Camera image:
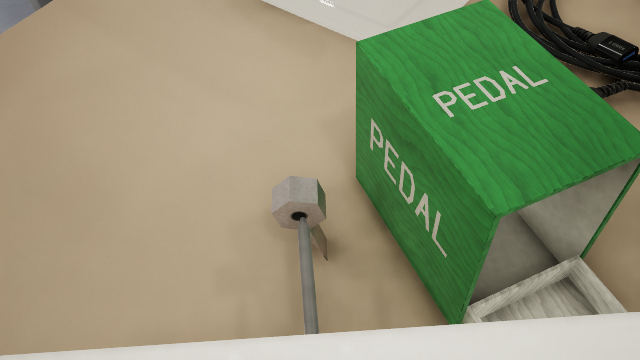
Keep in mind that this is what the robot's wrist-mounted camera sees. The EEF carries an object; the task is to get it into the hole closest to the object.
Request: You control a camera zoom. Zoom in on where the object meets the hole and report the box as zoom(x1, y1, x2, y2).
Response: zoom(250, 180, 350, 280)
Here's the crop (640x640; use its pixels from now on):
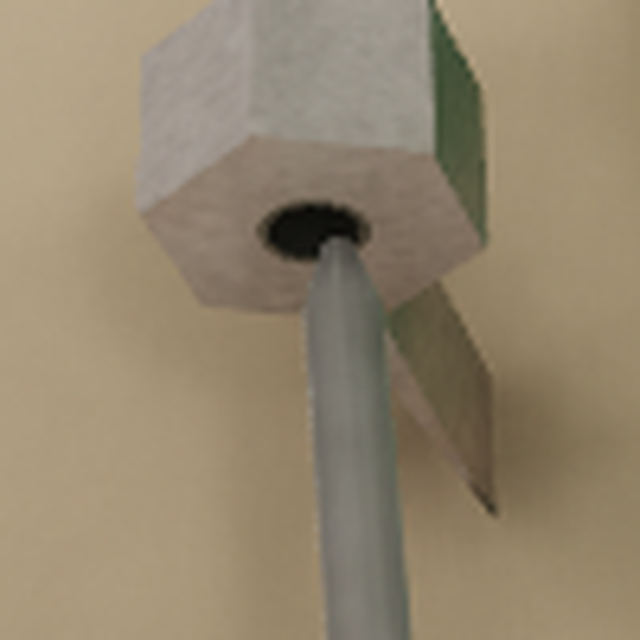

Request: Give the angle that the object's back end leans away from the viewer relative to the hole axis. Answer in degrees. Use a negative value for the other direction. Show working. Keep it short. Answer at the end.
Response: Leading end at [337, 243]
30 mm back along its center line: [365, 597]
If it were straight, that would be at [341, 599]
The difference has a component of 1.2 px toward the viewer
At about 6.99 px/mm, that's 1.2 / 6.99 = 0.2 mm
Its back end leans asin(0.2 / 30) = 0° that way
Answer: 0

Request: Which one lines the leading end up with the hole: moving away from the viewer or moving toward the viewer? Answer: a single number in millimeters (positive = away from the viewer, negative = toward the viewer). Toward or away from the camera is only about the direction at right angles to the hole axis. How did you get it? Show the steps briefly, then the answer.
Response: Leading end at [337, 243], hole at [314, 232]
Gap along the axis ≈ 2.6 mm
Pushed straight in, it lands at [336, 214]
Its miss has a component of 17.3 px toward the viewer
Scale that way ≈ 7.55 px/mm
Offset = 17.3 / 7.55 = 2.3 mm
Answer: 2.3

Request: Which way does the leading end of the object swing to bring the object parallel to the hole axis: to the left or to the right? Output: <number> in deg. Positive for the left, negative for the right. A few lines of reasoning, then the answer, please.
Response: Leading end at [337, 243]
30 mm back along its center line: [365, 597]
If it were straight, that would be at [341, 599]
The difference has a component of 24.5 px to the right
At about 14.38 px/mm, that's 24.5 / 14.38 = 1.7 mm
Its back end leans asin(1.7 / 30) = 3° that way, so its leading end points to the left
Answer: -3
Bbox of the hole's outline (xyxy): [268, 205, 360, 258]
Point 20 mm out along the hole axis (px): [316, 460]
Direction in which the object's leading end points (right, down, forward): [-0.09, -0.78, 0.62]
